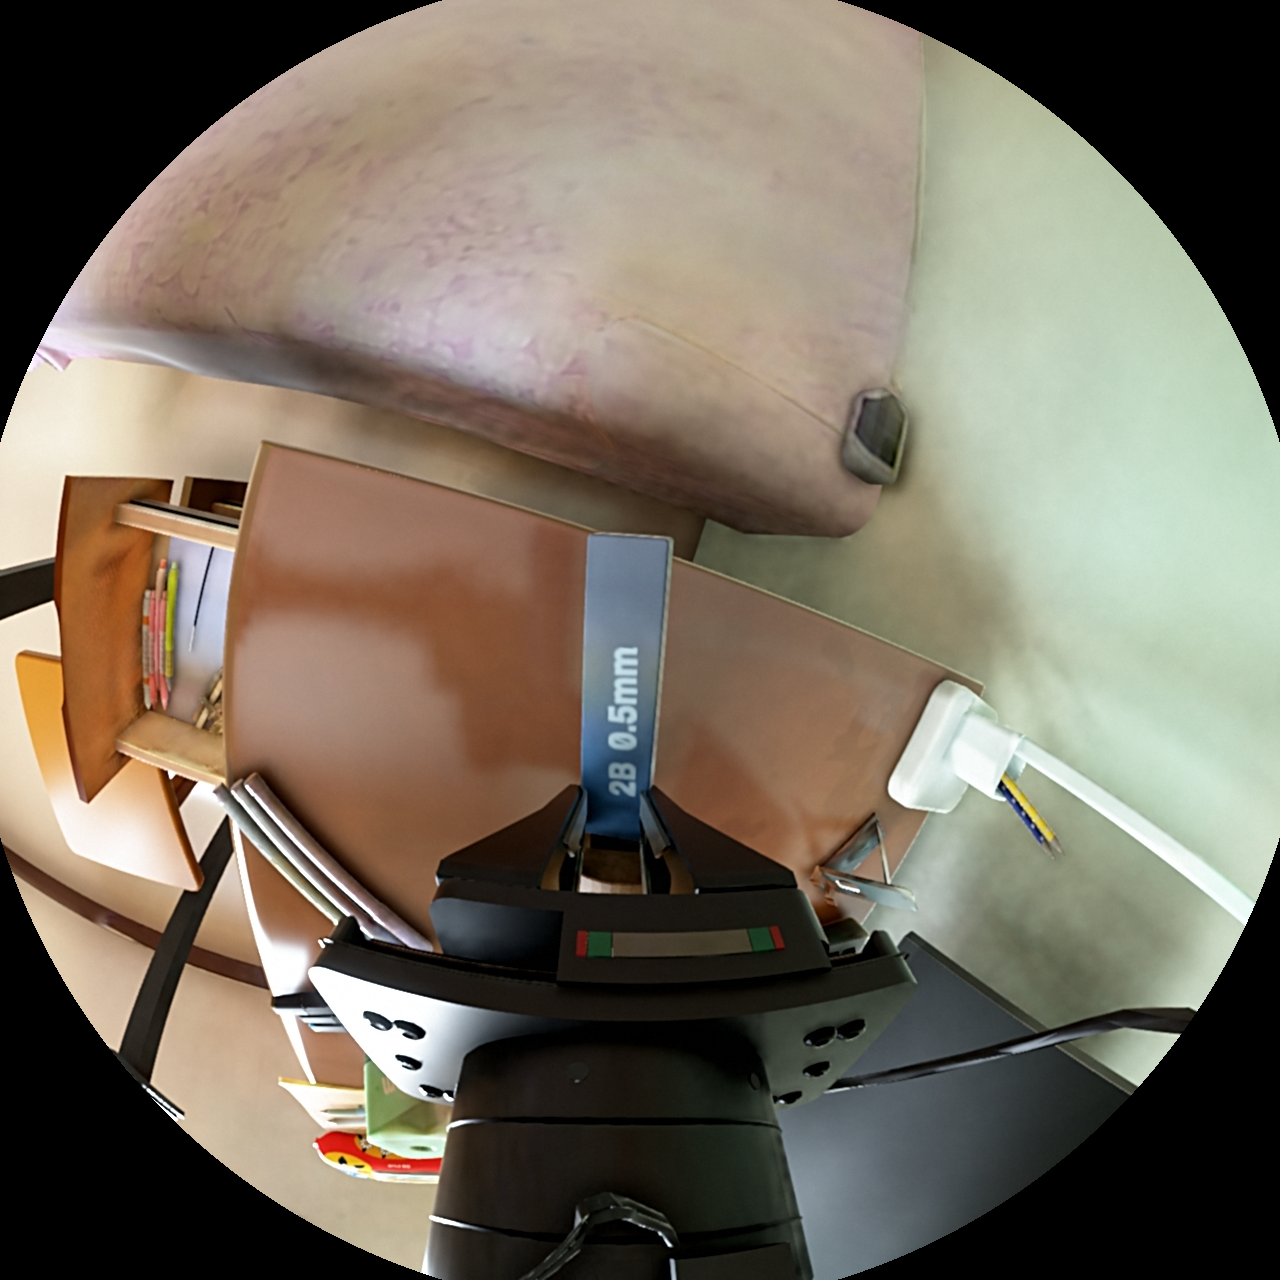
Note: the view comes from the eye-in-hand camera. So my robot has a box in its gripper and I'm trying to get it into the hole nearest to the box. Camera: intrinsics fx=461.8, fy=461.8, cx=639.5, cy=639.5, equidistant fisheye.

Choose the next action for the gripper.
Twist the box 8° counterclockwise, as seen from its rear end. Shift the box 2 mm right and 1 mm closer to the camera. Then push it straight in.
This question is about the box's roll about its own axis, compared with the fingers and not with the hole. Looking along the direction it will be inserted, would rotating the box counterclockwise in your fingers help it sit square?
Yes
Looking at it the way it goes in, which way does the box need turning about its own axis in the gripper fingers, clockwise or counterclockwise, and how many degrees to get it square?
12° counterclockwise
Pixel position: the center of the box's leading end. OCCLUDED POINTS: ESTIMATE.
[616, 826]
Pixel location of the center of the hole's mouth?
[620, 838]
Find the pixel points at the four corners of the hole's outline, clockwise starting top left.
[590, 823], [652, 828], [652, 853], [586, 847]
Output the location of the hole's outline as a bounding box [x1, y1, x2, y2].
[586, 823, 652, 853]
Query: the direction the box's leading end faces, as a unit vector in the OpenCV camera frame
[-0.06, 0.96, 0.27]
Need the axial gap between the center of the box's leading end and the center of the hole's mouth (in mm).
5
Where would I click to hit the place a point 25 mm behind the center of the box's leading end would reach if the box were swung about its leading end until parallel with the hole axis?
[620, 768]
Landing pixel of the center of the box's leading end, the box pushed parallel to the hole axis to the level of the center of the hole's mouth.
[615, 836]
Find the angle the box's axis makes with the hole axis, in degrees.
1
